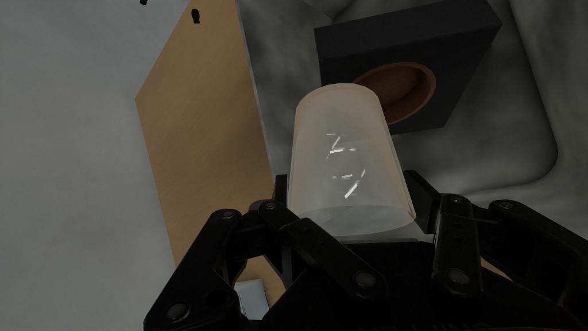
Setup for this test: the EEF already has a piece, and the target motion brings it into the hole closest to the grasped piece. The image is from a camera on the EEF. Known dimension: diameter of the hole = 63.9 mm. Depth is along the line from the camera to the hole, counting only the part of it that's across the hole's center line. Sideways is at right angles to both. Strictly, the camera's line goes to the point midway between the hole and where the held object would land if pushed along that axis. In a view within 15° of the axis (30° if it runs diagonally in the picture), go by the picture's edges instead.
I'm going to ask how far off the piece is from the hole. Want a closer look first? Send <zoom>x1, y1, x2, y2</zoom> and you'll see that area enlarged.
<zoom>200, 30, 500, 330</zoom>
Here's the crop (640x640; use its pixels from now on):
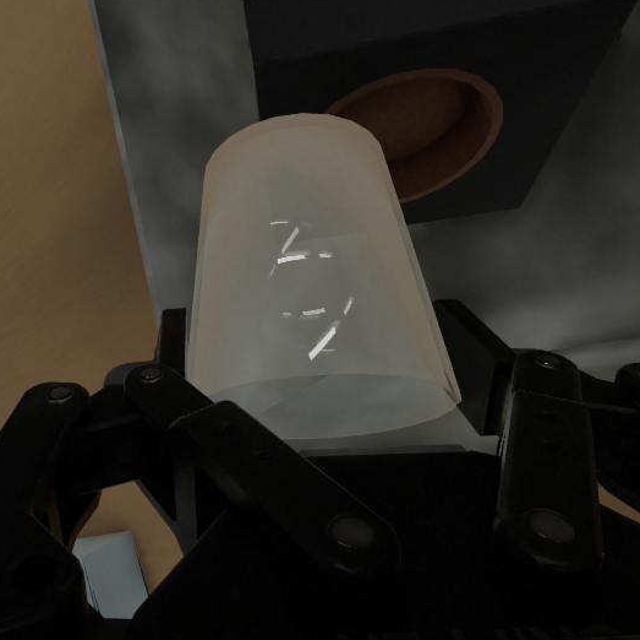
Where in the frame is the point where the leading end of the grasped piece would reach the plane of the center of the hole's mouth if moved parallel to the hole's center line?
[287, 150]
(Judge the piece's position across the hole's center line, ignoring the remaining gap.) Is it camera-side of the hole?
Yes.
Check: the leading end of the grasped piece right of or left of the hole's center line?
Left
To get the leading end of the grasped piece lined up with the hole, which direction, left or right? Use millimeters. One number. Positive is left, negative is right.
-35.1
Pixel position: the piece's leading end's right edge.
[384, 155]
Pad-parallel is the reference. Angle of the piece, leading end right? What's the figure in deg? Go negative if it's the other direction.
1
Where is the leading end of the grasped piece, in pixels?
[292, 177]
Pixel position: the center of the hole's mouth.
[394, 149]
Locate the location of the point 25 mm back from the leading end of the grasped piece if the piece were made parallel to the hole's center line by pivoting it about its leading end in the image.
[303, 239]
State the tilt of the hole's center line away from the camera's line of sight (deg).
53
